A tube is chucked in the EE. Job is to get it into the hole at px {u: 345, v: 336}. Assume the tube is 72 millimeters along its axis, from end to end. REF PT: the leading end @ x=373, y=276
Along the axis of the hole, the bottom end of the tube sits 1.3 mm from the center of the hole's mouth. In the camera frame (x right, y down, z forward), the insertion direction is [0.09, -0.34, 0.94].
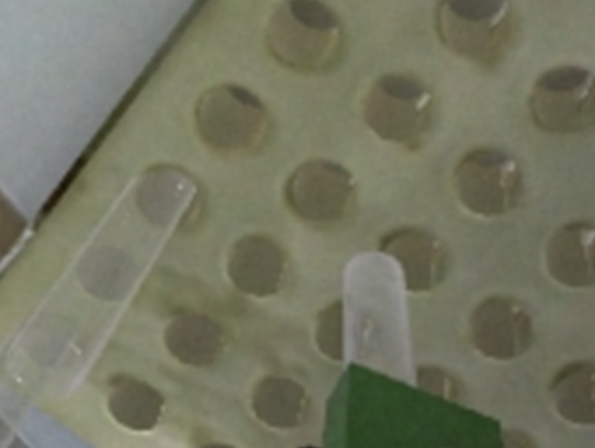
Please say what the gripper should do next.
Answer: Tilt the tube's back end 7 degrees left, pivoting on its leading end. Move the tube 3.0 mm left and 14.7 mm away from the camera. Then push it straight in.
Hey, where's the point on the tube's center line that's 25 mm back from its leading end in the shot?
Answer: x=378, y=358
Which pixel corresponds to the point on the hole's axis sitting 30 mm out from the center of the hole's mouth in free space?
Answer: x=324, y=441
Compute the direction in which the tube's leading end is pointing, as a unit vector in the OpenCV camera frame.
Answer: [-0.03, -0.35, 0.94]
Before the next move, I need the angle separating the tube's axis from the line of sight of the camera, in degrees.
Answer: 31 degrees
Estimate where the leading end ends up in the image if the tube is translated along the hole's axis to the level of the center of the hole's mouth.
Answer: x=373, y=273
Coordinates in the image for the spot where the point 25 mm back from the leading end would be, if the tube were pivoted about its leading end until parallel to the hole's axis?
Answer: x=359, y=356
